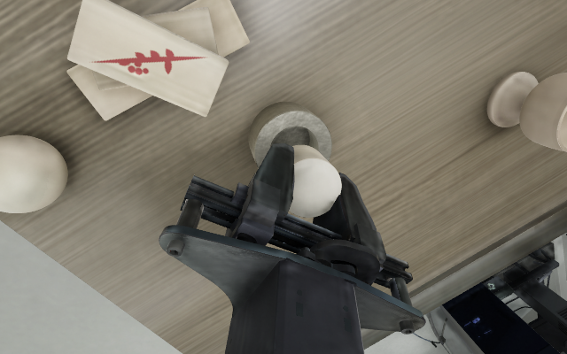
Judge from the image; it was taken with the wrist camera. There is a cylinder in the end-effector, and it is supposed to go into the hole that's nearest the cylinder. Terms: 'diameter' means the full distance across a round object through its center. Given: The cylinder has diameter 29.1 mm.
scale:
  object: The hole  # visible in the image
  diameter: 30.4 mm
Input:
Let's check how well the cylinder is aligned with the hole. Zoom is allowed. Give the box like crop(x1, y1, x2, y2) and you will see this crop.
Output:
crop(240, 80, 370, 210)
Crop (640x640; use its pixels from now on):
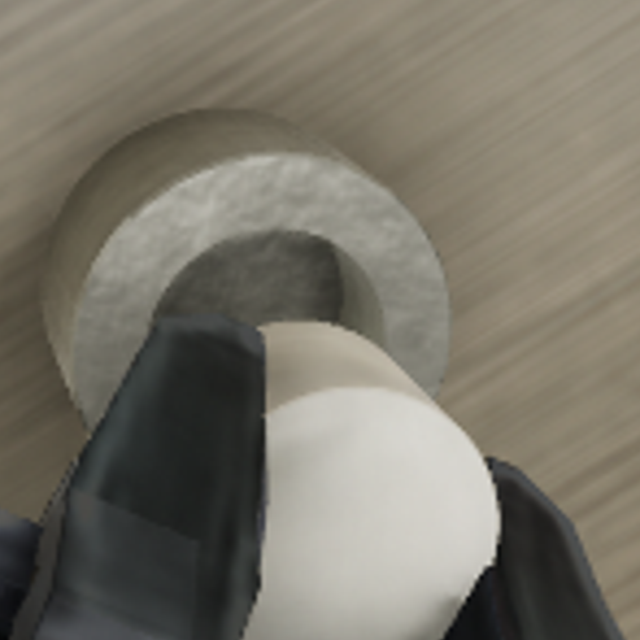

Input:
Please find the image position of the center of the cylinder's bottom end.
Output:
[293, 448]

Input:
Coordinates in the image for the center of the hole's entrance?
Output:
[266, 350]

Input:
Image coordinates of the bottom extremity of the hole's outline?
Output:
[265, 464]

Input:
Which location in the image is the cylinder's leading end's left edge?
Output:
[163, 455]

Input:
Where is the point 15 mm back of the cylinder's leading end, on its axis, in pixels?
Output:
[319, 489]

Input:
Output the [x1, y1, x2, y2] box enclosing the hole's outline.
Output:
[145, 229, 385, 464]

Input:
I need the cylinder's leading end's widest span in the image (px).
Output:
261

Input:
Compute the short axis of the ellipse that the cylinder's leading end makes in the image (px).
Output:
244

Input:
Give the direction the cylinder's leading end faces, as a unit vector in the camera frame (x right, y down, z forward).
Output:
[-0.13, -0.30, 0.94]

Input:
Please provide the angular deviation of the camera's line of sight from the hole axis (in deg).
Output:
25

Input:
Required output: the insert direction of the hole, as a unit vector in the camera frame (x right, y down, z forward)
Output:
[-0.22, -0.40, 0.89]

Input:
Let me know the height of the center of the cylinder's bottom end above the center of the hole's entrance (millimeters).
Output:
20.3

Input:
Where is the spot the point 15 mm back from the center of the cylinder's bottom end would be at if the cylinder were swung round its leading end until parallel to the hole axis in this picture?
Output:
[332, 504]

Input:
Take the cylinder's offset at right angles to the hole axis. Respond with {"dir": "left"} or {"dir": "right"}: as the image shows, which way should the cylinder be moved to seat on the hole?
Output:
{"dir": "right"}

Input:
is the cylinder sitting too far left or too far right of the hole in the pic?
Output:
too far left

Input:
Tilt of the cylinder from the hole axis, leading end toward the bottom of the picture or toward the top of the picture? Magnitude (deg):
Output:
7° down

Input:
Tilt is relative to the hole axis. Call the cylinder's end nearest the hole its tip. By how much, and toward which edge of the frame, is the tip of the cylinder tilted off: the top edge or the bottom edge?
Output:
7° toward the bottom edge

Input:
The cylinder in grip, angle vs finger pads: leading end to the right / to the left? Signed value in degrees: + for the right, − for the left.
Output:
0

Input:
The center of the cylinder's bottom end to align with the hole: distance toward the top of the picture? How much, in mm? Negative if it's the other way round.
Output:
4.3

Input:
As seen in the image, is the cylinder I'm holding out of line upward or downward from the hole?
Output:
downward
